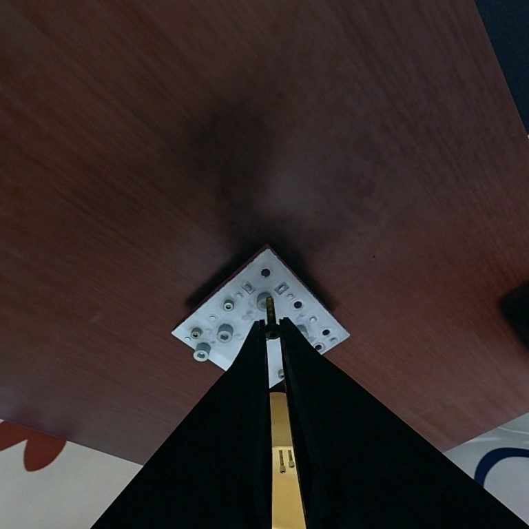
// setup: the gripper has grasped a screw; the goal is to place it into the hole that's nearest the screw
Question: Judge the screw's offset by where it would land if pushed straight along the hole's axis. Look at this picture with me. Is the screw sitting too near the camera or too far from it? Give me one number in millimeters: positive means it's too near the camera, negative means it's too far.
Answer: -3 mm

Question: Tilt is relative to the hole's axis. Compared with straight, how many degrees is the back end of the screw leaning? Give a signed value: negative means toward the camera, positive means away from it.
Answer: +14°
